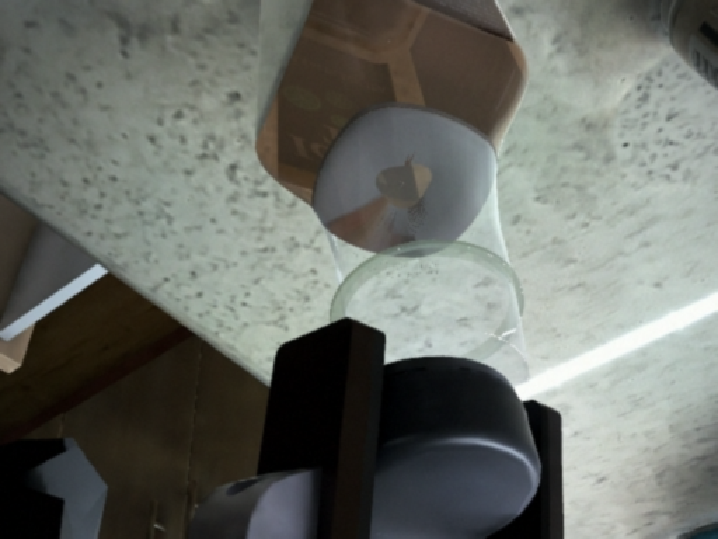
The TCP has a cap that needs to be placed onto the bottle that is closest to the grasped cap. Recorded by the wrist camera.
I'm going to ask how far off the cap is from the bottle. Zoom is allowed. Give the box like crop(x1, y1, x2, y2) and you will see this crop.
crop(260, 159, 640, 539)
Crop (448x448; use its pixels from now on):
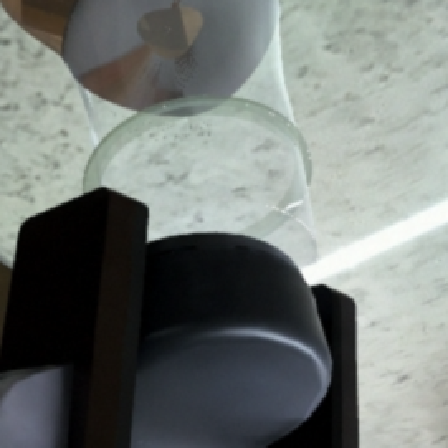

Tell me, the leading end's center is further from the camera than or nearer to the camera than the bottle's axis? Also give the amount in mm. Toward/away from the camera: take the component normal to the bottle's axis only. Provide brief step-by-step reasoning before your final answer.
Leading end at [180, 315], bottle at [220, 272]
Gap along the axis ≈ 3.9 mm
Pushed straight on, it lands at [176, 294]
Its miss has a component of 14.5 px further from the camera
Scale that way ≈ 3.87 px/mm
Offset = 14.5 / 3.87 = 3.7 mm
Answer: further, 3.7 mm

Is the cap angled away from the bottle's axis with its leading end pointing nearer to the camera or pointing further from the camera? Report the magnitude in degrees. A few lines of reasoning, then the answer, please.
If it were straight, the cap would be seen about 55° from end-on
It's seen about 56° from end-on
Its tail end leans 56 - 55 = 1° further from the camera, so its leading end points nearer to the camera
Answer: nearer, 1 degree

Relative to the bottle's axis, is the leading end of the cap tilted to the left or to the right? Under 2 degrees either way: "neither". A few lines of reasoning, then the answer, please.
Leading end at [180, 315]
10 mm back along its center line: [194, 371]
If it were straight, that would be at [189, 372]
The difference has a component of 5.2 px to the right
At about 6.85 px/mm, that's 5.2 / 6.85 = 0.8 mm
Its tail end leans asin(0.8 / 10) = 5° that way, so its leading end points to the left
Answer: left

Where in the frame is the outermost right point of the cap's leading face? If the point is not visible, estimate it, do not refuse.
[305, 285]

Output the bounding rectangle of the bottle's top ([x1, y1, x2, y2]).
[121, 204, 318, 330]

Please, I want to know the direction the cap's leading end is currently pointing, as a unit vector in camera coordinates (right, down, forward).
[-0.16, -0.67, 0.72]

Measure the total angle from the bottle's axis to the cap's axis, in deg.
4 degrees
